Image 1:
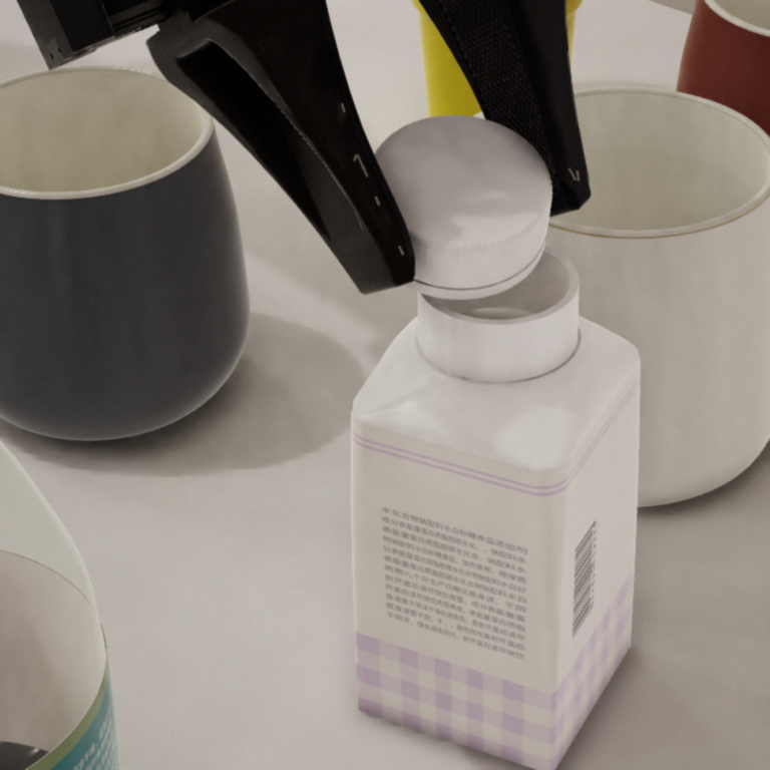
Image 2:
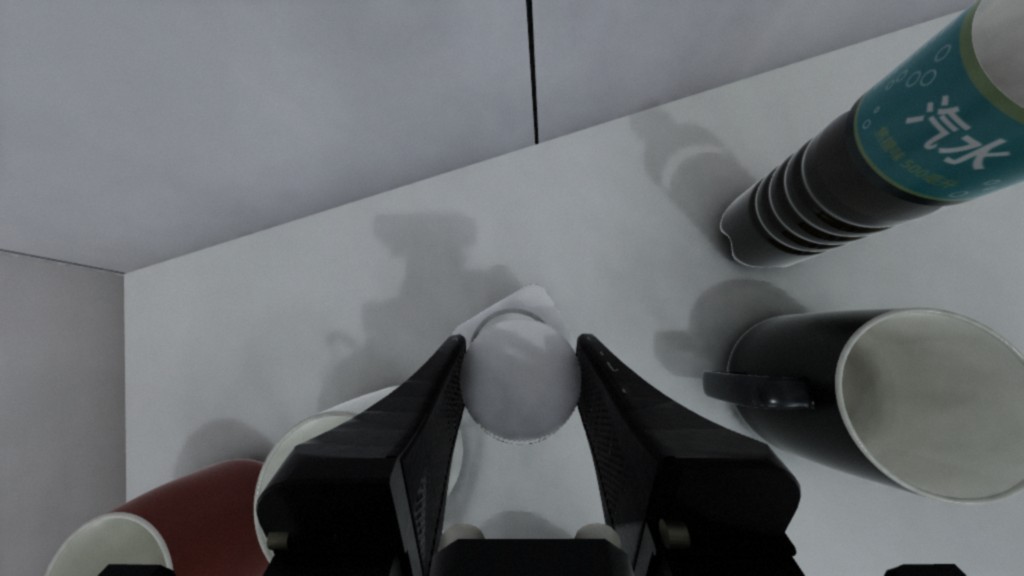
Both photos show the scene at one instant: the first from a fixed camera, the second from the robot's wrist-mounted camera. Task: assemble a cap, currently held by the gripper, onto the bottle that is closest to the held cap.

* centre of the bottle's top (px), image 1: [498, 279]
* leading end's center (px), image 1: [453, 228]
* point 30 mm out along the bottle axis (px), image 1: [498, 164]
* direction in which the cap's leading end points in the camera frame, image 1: [-0.06, 0.61, 0.79]
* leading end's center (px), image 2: [519, 384]
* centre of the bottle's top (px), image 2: [512, 352]
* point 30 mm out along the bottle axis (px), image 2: [502, 351]
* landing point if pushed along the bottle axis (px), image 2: [521, 382]
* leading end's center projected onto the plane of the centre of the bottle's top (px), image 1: [454, 262]
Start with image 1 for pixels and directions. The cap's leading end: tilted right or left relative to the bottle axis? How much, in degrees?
left, 5 degrees
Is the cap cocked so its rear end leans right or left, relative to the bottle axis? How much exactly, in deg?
right, 5 degrees
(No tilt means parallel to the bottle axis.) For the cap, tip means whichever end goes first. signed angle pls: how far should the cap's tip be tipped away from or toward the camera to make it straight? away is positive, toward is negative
-17°
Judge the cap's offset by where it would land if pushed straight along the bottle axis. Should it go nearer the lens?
Yes
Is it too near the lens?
No
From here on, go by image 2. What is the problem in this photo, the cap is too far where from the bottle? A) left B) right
B
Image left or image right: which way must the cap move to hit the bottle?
Image left
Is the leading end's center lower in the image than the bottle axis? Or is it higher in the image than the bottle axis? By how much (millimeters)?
lower, 12.0 mm
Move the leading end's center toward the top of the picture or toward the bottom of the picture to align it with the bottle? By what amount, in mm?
up, 12.0 mm
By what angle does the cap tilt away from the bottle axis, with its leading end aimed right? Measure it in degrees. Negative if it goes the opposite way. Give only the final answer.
-5
